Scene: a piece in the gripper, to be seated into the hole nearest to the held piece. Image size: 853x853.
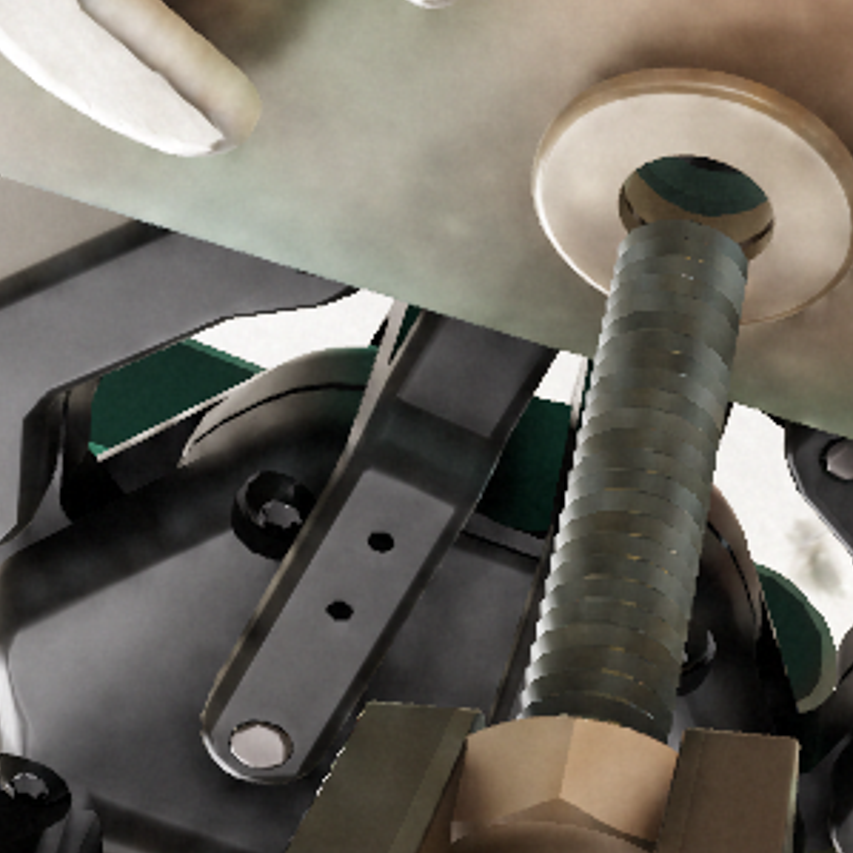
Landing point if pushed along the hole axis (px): [697, 205]

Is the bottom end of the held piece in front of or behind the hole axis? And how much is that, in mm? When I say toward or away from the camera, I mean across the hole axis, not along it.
0.7 mm in front
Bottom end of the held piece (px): [684, 255]
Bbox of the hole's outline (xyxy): [618, 152, 774, 270]

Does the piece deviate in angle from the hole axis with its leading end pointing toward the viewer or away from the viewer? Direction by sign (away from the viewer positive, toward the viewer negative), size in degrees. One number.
-5

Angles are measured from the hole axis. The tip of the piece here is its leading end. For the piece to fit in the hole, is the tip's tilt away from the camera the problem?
No
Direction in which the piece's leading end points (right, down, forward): [0.10, -0.67, 0.73]
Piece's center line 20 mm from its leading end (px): [638, 496]
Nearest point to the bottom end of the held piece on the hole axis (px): [683, 262]
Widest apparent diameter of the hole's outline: 159 px
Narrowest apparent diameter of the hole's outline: 115 px
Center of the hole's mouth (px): [696, 212]

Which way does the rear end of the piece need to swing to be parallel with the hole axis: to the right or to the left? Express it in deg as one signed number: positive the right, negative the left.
-3

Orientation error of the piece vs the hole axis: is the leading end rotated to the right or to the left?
Left
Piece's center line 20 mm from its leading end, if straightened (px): [628, 475]
